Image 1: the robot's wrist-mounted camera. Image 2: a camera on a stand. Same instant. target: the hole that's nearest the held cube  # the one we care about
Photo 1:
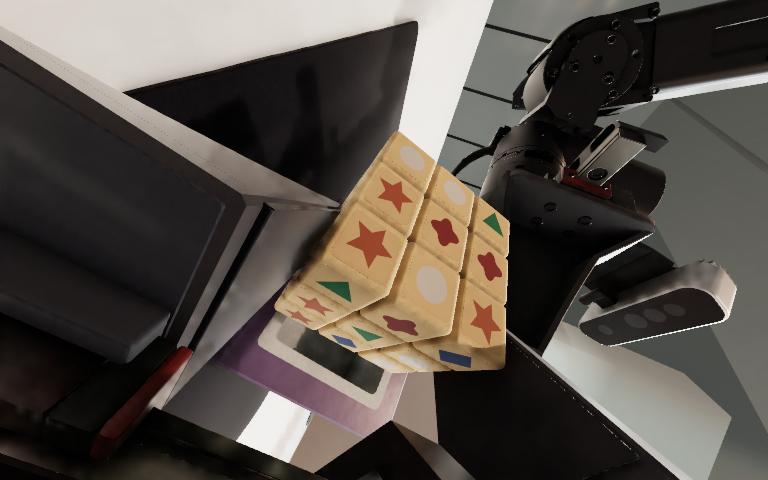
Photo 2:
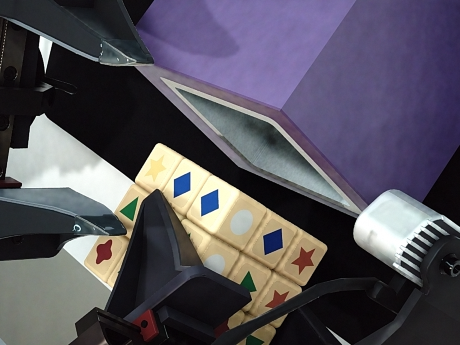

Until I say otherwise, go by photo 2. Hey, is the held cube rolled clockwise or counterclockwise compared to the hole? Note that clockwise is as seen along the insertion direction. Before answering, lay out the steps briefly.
Across its leading end, its midline runs from (196, 163) to (287, 219)
Matched to the hole, that would run from (197, 163) to (286, 218)
So it's rolled about 2° counterclockwise
Final answer: counterclockwise
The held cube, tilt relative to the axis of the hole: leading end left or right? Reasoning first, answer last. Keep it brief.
Leading end at (243, 192)
30 mm back along its center line: (203, 257)
If it were straight, that would be at (200, 255)
The difference has a component of 4.2 px right
At about 2.55 px/mm, that's 4.2 / 2.55 = 1.6 mm
Its tail end leans asin(1.6 / 30) = 3° that way, so its leading end points left
Final answer: left
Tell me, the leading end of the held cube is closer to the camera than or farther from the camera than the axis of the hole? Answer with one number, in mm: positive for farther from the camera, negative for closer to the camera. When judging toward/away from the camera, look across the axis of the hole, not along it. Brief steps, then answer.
Photo 2: leading end at (243, 192), hole at (261, 146)
Photo 1: leading end at (361, 285), hole at (356, 312)
Let g be the gap along the axis, d the offset away from photo 2's camera, and s the offset to the right in photo 2
s ≈ 4.3 mm
In photo 2 it looks 19.1 mm out along the axis: 0.98 g + 0.2 d = 19.1
In photo 1 it looks -12.2 mm across the axis (down is positive): -0.99 d + 0.13 s = -12.2
Solving: g = 16.9 mm, d = 12.9 mm
Final answer: 12.9
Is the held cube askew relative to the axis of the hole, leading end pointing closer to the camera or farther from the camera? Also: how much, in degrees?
9° closer
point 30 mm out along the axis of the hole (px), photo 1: (391, 309)
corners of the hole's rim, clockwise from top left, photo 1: (341, 236), (413, 295), (374, 397), (272, 337)
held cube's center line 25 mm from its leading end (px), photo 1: (388, 267)
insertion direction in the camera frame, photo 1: [-0.58, 0.27, 0.77]
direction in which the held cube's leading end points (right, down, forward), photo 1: [-0.50, 0.41, 0.76]
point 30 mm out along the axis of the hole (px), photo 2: (218, 209)
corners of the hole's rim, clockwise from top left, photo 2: (172, 85), (272, 123), (352, 207), (253, 165)
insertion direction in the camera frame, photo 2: [0.56, -0.81, 0.17]
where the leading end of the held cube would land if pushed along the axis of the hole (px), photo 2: (267, 158)
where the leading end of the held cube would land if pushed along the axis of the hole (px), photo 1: (345, 289)
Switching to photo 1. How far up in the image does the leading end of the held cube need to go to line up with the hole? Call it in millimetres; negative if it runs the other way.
-12.7
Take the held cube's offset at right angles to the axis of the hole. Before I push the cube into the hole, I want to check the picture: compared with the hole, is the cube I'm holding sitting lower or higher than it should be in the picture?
higher
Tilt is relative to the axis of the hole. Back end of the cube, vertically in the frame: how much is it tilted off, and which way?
9°, up
